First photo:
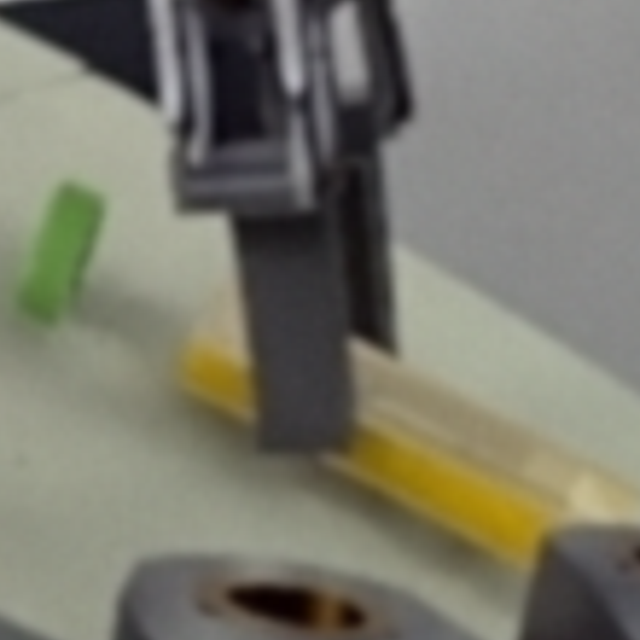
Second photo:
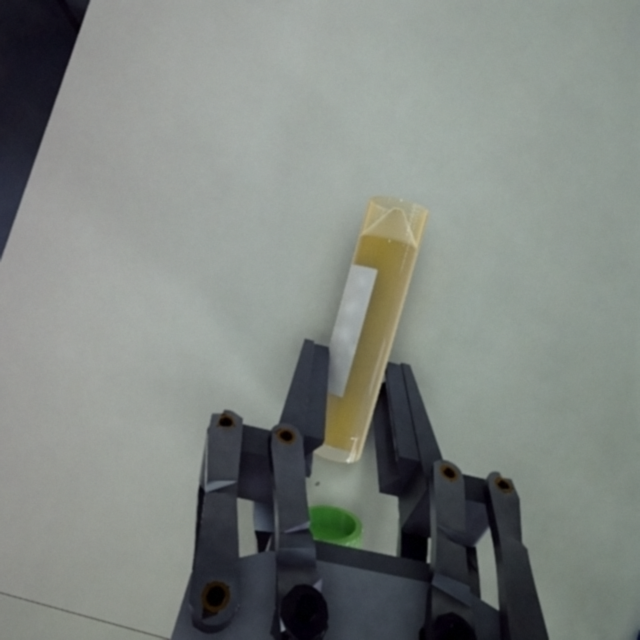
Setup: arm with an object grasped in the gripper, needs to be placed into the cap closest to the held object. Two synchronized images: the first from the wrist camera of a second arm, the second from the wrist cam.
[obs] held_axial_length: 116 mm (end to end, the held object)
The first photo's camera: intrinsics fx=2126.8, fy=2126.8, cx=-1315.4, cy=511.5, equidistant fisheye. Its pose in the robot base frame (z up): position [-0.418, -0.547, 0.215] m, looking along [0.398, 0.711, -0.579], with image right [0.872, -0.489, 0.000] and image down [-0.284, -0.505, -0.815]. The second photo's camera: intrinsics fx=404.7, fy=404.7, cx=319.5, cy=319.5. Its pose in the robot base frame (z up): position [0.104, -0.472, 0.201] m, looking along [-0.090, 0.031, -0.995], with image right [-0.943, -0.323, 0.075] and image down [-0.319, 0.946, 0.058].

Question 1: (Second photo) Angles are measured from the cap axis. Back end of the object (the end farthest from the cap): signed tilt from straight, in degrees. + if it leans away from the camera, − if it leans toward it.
-3°
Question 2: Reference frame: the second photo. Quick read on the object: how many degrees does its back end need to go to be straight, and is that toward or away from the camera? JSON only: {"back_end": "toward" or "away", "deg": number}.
{"back_end": "away", "deg": 3}
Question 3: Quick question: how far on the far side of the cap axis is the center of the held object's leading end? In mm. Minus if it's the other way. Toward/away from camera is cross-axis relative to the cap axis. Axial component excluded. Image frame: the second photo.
1.9
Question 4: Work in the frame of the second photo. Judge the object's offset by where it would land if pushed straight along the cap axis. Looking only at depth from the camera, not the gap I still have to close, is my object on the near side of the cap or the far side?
It's on the far side.
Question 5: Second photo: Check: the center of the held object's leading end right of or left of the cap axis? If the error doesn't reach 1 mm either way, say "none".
none
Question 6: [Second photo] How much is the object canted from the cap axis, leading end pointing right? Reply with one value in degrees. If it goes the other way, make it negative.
-11
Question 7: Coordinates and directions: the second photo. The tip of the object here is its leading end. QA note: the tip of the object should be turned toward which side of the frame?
Right
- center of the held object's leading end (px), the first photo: x=205, y=332
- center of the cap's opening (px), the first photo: x=82, y=263
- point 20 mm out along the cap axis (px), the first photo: x=155, y=298
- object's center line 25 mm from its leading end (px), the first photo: x=295, y=376
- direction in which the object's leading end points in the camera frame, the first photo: [-0.55, -0.43, 0.71]
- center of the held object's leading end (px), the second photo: x=331, y=448
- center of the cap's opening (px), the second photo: x=326, y=522
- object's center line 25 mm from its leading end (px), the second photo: x=345, y=398
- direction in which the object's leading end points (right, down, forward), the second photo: [-0.25, 0.96, 0.10]
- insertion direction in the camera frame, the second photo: [-0.06, 1.00, 0.03]
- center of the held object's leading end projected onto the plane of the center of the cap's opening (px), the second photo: x=327, y=520
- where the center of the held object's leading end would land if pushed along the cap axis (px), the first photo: x=79, y=271
